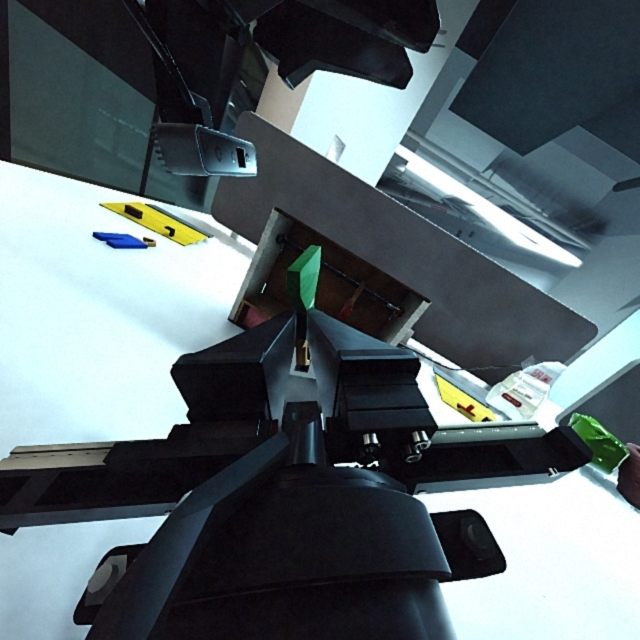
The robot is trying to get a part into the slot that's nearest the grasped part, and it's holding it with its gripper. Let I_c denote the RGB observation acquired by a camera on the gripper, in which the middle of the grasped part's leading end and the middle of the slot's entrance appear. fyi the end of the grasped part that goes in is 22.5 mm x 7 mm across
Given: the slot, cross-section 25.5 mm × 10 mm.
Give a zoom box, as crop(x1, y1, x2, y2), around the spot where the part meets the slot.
crop(230, 250, 390, 410)
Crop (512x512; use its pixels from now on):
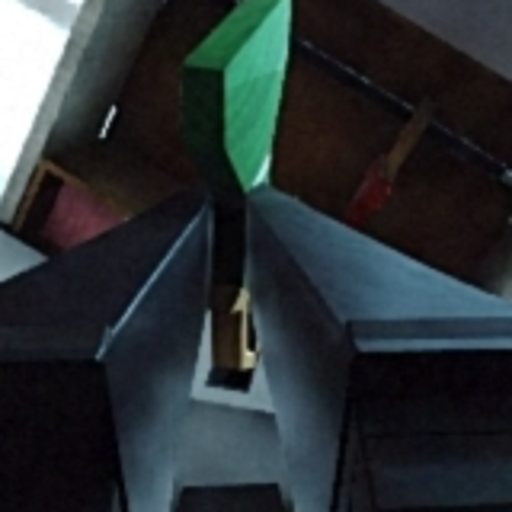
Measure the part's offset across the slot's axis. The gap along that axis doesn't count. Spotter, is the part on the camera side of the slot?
Yes
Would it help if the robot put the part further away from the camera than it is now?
Yes
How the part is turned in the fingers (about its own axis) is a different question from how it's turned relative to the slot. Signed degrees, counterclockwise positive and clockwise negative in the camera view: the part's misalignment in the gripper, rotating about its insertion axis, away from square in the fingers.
-17°
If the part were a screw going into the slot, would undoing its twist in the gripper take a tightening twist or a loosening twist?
It would take a loosening twist of 17 degrees.
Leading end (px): [240, 365]
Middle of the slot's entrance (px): [240, 348]
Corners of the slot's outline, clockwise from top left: [234, 313], [268, 319], [247, 388], [208, 381]
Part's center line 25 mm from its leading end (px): [241, 287]
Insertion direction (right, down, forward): [-0.04, 0.82, 0.57]
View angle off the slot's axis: 45°
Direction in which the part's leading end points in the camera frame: [-0.05, 0.81, 0.58]
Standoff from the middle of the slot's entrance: 6 mm
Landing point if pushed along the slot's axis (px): [240, 381]
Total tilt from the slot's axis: 1°
